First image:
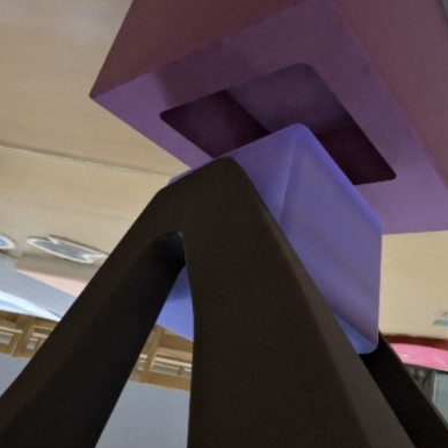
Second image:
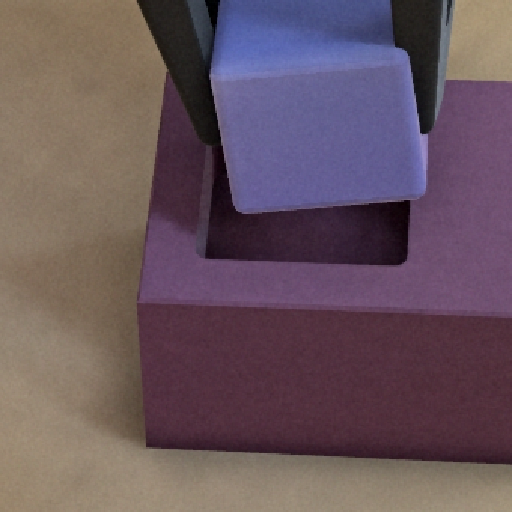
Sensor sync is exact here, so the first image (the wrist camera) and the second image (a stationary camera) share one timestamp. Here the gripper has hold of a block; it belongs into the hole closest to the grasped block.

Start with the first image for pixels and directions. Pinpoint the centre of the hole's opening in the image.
(280, 147)
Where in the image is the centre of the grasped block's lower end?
(279, 198)
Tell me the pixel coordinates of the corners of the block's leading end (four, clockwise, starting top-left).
(167, 175), (303, 115), (385, 221), (263, 252)
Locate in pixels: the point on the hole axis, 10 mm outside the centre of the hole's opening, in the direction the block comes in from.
(268, 195)
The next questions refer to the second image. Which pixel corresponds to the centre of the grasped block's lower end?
(334, 152)
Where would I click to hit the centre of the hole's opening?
(306, 182)
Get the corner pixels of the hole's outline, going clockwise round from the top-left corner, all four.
(211, 103), (414, 109), (406, 266), (193, 258)
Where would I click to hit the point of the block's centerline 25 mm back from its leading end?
(312, 12)
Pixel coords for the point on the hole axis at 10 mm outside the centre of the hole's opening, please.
(306, 136)
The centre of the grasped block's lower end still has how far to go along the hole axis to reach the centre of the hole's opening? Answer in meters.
0.0081 m
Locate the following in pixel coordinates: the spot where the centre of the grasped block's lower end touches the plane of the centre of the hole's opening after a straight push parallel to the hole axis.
(334, 190)
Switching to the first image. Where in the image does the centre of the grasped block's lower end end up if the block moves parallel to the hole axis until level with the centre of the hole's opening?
(288, 161)
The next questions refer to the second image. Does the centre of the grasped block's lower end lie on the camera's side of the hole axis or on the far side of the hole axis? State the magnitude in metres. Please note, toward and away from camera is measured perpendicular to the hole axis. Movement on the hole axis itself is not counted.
camera's side, 0.0017 m
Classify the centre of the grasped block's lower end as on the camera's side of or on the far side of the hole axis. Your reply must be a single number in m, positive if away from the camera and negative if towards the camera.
-0.0017
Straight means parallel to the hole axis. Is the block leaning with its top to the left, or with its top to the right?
Top to the left
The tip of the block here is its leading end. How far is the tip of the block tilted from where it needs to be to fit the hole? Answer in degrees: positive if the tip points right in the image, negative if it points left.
+8°
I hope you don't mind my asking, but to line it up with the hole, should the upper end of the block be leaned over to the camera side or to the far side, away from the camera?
Camera side
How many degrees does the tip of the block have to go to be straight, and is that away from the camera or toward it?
10°, away from the camera
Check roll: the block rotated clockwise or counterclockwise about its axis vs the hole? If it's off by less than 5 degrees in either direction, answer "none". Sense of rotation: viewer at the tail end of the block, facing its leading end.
none
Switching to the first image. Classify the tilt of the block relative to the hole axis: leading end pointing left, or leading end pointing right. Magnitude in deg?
left, 1 degree
